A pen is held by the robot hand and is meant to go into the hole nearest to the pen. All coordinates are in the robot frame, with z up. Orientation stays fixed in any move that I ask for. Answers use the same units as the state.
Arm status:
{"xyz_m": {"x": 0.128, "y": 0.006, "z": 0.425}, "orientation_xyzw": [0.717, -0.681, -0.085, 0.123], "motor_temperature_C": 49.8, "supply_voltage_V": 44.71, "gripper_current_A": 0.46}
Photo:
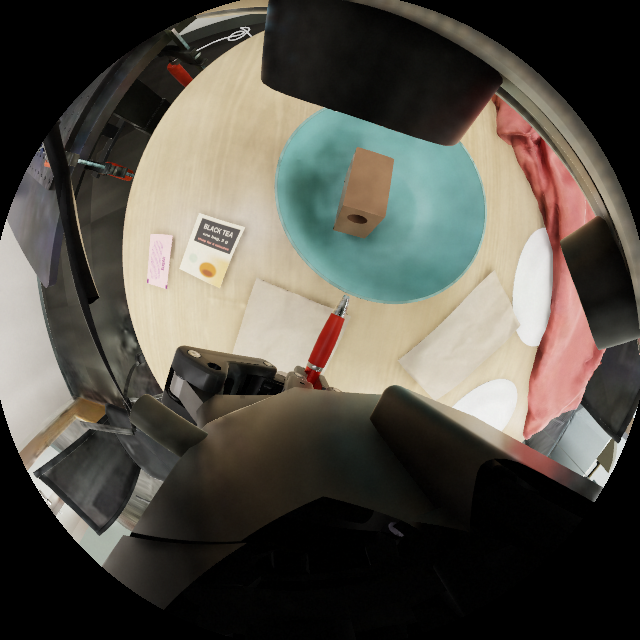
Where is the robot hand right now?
{"x": 0.128, "y": 0.006, "z": 0.425}

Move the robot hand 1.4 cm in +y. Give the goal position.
{"x": 0.128, "y": 0.020, "z": 0.425}

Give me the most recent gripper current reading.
0.46 A
